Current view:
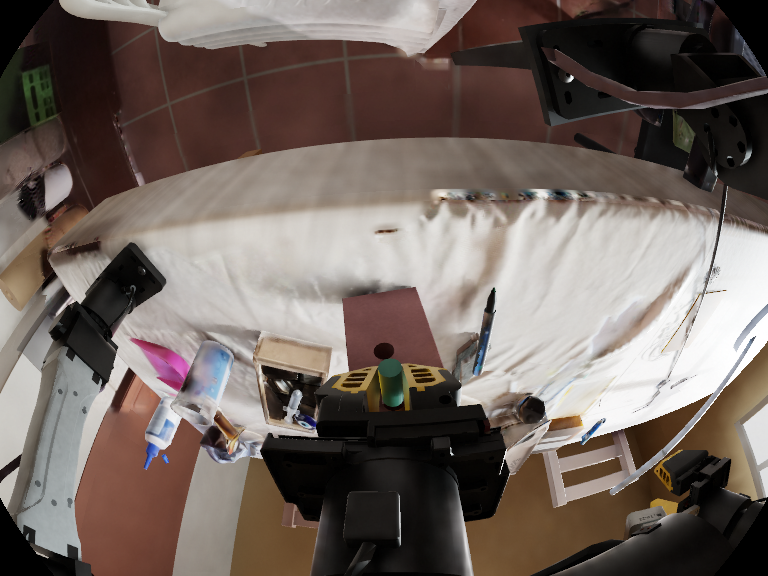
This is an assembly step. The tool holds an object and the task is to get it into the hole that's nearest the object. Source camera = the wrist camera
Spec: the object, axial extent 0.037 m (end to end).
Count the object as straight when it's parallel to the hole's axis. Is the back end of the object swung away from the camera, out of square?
Yes
